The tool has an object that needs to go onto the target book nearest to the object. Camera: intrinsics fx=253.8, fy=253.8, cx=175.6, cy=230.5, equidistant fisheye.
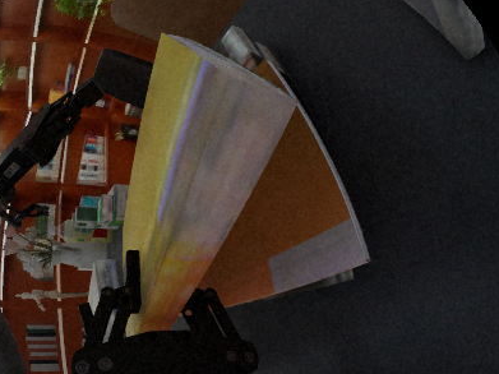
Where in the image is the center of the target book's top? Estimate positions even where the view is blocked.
[211, 214]
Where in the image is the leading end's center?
[167, 207]
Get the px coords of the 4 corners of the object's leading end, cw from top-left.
[189, 38], [301, 103], [151, 357], [140, 230]
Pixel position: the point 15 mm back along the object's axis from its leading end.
[146, 205]
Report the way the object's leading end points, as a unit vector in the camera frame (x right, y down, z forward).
[0.96, 0.06, 0.28]
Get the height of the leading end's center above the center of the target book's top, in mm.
46.1
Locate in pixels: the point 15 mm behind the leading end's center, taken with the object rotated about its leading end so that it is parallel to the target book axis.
[147, 206]
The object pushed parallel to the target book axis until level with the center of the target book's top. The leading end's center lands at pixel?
[221, 212]
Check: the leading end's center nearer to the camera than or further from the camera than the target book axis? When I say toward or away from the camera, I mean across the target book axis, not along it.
nearer
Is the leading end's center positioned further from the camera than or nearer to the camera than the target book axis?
nearer
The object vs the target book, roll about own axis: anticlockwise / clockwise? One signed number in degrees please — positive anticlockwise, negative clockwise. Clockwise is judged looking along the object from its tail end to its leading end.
18.8
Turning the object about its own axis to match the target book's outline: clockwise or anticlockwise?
clockwise
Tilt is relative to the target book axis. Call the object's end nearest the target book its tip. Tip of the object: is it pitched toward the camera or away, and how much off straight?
Toward, 10.1°
